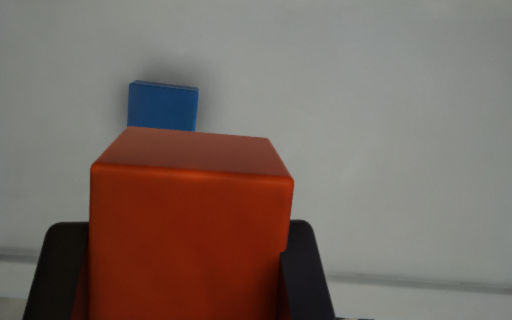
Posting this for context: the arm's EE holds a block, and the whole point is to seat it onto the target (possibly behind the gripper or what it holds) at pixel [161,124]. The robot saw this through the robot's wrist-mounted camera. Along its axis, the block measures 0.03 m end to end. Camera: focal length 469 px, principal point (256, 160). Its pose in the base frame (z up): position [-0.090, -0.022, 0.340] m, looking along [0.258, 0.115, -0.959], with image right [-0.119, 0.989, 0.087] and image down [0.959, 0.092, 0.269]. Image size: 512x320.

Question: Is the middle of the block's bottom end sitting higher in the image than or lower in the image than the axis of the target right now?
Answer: Higher
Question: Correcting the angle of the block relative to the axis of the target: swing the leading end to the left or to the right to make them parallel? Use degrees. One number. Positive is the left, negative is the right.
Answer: -1
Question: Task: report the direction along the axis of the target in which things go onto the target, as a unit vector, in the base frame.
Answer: [0.00, 0.00, -1.00]
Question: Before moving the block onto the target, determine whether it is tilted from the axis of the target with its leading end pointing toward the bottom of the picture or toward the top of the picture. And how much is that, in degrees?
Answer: 1 degree down
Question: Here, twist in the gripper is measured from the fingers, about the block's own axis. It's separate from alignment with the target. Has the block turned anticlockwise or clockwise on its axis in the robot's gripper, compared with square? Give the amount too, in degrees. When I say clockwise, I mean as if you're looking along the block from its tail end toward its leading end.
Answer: 4 degrees clockwise
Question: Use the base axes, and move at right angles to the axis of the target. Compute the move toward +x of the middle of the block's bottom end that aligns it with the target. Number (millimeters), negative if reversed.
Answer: +8
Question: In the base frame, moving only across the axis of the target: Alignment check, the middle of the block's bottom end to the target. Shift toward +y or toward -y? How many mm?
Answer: 18 mm -y
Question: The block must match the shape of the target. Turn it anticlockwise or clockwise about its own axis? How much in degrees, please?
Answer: 1 degree clockwise
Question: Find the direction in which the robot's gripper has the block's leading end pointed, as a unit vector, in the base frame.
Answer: [0.02, -0.01, -1.00]
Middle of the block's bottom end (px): (193, 200)
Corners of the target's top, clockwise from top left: (128, 83), (198, 90), (192, 163), (124, 156)
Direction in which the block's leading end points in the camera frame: [-0.10, -0.25, 0.96]
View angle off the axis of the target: 13 degrees
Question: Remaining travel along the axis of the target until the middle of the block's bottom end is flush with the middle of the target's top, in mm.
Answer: Hard to tell from nearly end-on: roughly 96 to 118 mm. A look from the side would settle it.
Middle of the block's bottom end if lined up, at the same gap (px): (102, 231)
